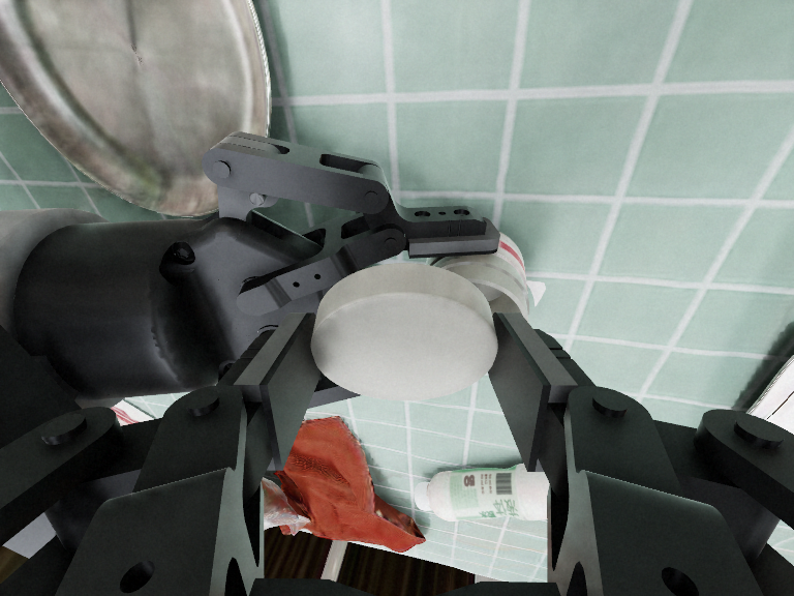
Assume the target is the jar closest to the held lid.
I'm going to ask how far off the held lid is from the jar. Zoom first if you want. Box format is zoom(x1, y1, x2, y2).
zoom(190, 70, 590, 470)
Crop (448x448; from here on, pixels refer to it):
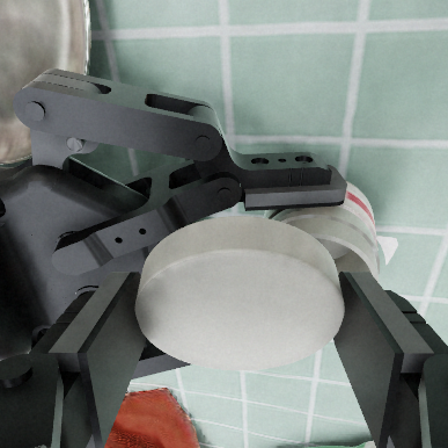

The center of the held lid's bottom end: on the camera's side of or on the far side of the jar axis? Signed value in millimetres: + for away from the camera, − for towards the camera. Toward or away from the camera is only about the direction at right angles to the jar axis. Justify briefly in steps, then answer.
Leading end at (239, 288), jar at (312, 286)
Gap along the axis ≈ 30.5 mm
Pushed straight on, it lands at (257, 229)
Its miss has a component of 46.6 px towards the camera
Scale that way ≈ 2.27 px/mm
Offset = 46.6 / 2.27 = 20.5 mm
Answer: -20.5

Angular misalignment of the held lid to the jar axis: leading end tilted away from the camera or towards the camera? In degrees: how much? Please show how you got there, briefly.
If it were straight, the held lid would be seen about 43° from end-on
It's seen about 52° from end-on
Its back end leans 52 - 43 = 9° away from the camera, so its leading end points towards the camera
Answer: towards, 9°

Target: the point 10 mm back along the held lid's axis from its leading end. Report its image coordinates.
(239, 318)

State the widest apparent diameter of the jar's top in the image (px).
129 px

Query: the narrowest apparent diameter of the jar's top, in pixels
96 px

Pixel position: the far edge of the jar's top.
(301, 328)

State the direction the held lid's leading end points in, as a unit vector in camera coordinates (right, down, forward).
[0.01, -0.73, 0.69]

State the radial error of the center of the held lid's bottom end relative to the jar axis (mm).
30.3 mm
